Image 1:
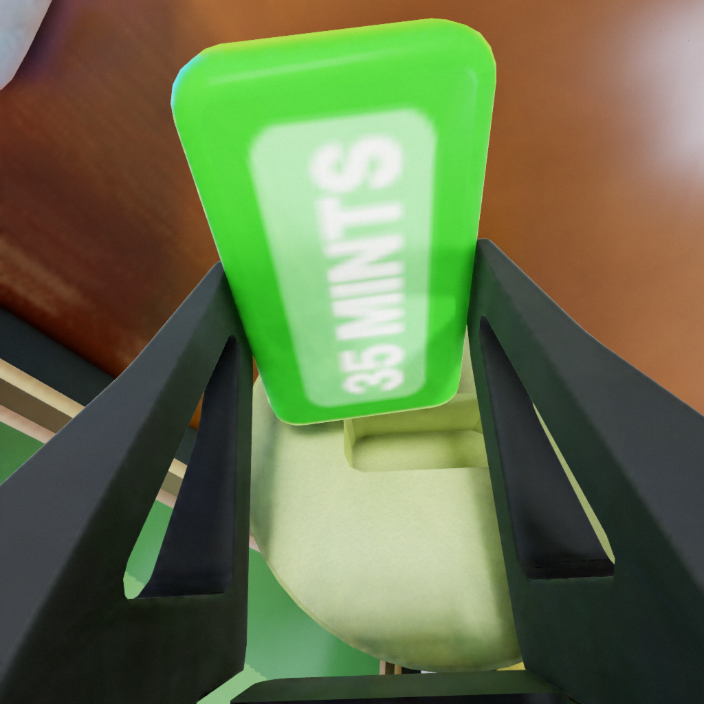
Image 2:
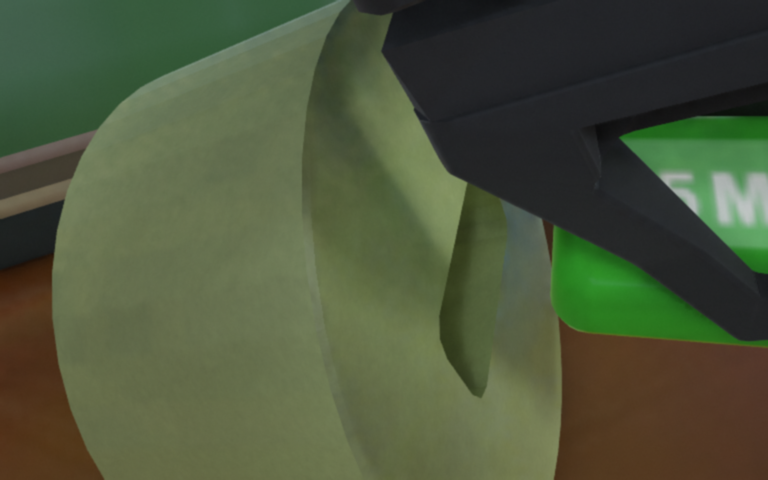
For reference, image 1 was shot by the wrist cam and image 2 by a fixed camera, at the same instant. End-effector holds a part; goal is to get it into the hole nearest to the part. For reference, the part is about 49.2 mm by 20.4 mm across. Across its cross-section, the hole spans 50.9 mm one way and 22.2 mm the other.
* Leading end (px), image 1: x=364, y=395
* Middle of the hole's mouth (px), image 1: x=430, y=430
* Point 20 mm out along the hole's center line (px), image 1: x=438, y=405
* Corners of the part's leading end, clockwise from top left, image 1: x=287, y=383, x=433, y=363, x=449, y=408, x=287, y=431
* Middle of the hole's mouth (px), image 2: x=478, y=269
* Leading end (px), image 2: x=554, y=217
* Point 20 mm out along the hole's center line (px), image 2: x=578, y=252
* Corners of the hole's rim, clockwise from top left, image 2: x=474, y=148, x=509, y=219, x=483, y=410, x=434, y=340
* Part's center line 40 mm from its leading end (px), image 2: x=758, y=225
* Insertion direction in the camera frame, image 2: [-0.86, 0.17, 0.48]
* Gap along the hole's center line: 12 mm
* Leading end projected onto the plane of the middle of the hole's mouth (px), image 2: x=500, y=228
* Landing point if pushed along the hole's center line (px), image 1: x=366, y=411
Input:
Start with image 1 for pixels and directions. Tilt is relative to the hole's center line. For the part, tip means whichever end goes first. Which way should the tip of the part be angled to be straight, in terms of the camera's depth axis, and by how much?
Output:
Away from the camera, 18.8°
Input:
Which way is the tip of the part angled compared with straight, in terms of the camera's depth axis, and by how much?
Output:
Toward the camera, 18.8°
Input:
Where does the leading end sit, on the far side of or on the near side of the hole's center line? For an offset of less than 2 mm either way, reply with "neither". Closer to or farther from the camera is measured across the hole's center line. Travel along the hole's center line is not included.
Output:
Far side
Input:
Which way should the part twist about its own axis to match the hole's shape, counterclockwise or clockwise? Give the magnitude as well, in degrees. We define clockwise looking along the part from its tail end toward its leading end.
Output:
Clockwise, 5.8°
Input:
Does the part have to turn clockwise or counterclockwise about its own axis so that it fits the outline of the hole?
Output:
Clockwise
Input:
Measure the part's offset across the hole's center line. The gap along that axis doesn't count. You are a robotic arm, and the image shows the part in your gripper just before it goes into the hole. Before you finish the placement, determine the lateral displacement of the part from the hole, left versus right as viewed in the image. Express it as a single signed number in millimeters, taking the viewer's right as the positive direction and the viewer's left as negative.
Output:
-19 mm
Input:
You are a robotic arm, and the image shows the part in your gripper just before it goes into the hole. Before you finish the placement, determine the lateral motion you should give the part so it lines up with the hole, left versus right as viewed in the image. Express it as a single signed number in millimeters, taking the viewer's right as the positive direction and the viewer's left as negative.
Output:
+19 mm
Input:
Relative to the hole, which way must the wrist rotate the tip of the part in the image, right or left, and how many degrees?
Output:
Left, 3.6 degrees
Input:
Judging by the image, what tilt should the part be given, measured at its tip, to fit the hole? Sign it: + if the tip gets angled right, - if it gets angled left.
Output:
-3.6°
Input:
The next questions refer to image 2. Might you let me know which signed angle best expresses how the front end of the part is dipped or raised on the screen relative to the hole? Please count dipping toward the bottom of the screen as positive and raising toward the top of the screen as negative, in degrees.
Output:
-13.2°
